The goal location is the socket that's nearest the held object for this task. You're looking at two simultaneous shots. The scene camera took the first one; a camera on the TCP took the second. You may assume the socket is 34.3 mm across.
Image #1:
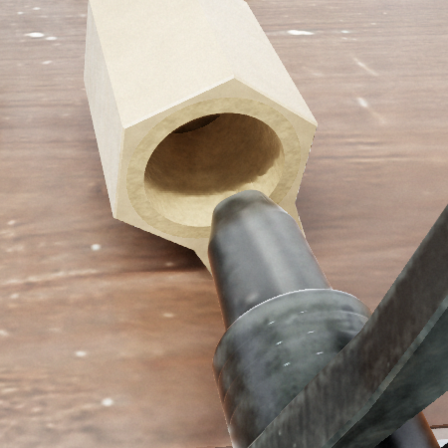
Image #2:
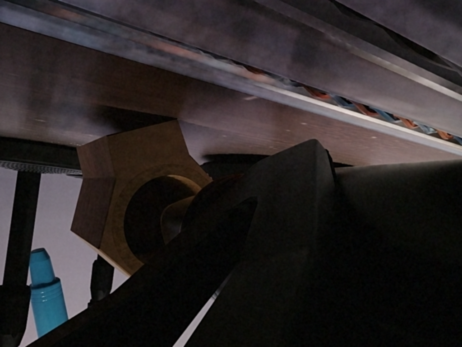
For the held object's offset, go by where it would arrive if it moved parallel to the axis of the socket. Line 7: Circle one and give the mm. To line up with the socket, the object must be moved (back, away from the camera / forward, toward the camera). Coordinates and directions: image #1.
Forward, toward the camera, 1 mm

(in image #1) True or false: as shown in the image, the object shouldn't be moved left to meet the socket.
False

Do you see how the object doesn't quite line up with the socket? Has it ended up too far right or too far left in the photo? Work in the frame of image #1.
It's ended up too far right.

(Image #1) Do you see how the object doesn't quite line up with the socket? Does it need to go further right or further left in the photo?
It needs to go further left.
